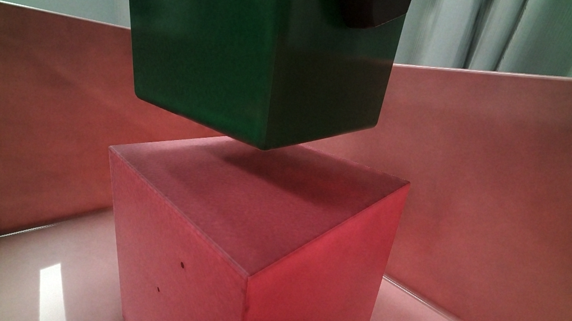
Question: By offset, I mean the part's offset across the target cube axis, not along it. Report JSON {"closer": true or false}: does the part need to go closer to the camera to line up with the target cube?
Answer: {"closer": true}
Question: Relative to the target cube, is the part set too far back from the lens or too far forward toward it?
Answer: Too far back from the lens, 6 mm.
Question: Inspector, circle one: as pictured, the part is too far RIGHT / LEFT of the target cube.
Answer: Left
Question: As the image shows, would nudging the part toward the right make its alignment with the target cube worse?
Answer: No
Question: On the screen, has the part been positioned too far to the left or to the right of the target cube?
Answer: It has been positioned too far to the left.
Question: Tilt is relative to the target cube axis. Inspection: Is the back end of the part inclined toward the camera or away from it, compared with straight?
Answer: The back end is inclined 2° toward the camera.
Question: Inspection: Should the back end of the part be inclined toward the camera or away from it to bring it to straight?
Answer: The back end should be inclined 2° away from the camera.
